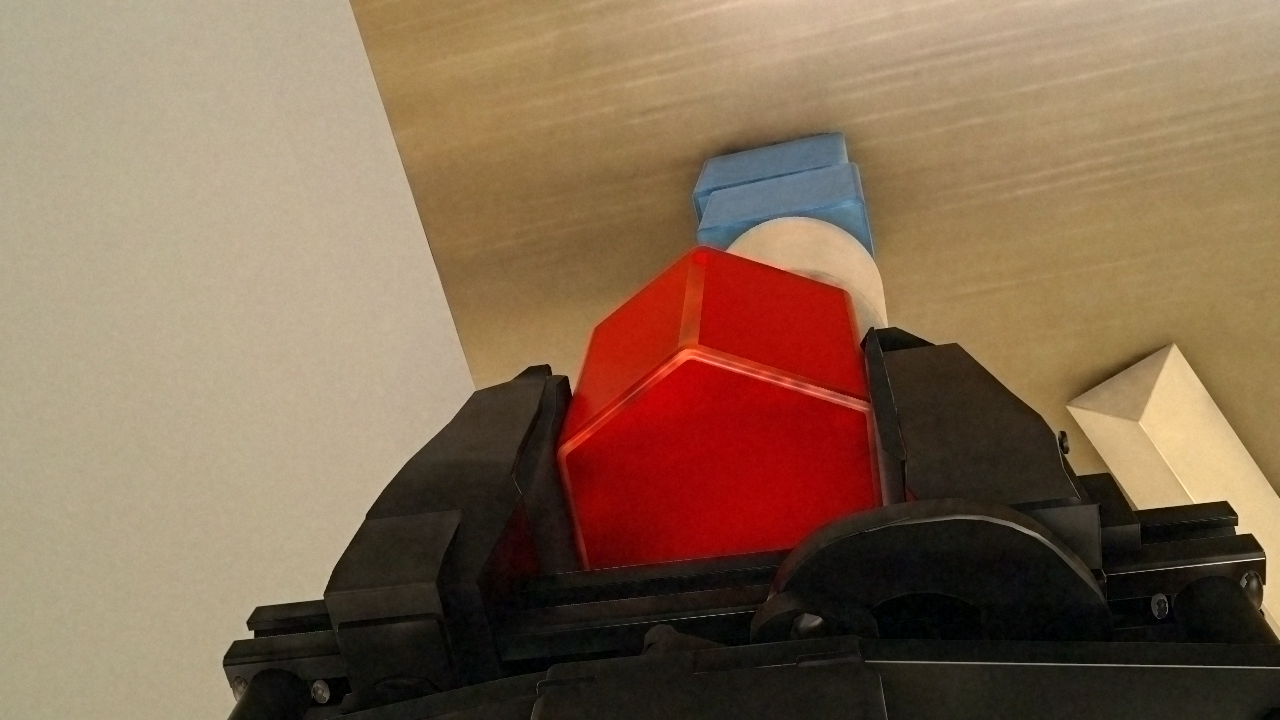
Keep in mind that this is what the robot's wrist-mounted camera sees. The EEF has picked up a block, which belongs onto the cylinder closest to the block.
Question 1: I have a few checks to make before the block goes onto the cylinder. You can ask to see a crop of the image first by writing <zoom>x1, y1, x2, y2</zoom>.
<zoom>430, 160, 900, 630</zoom>
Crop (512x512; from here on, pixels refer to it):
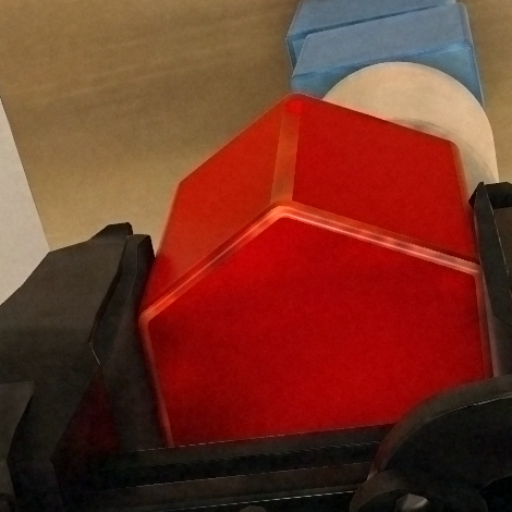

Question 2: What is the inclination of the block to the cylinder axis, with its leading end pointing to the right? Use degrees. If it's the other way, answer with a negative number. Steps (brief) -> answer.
Leading end at (325, 236)
30 mm back along its center line: (320, 339)
If it were straight, that would be at (305, 338)
The difference has a component of 14.6 px to the right
At about 8.68 px/mm, that's 14.6 / 8.68 = 1.7 mm
Its tail end leans asin(1.7 / 30) = 3° that way, so its leading end points to the left
Answer: -3

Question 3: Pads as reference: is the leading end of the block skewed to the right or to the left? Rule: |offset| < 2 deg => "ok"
ok

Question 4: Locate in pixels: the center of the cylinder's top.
(394, 220)

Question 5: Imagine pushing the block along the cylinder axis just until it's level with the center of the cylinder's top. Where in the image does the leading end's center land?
(327, 227)
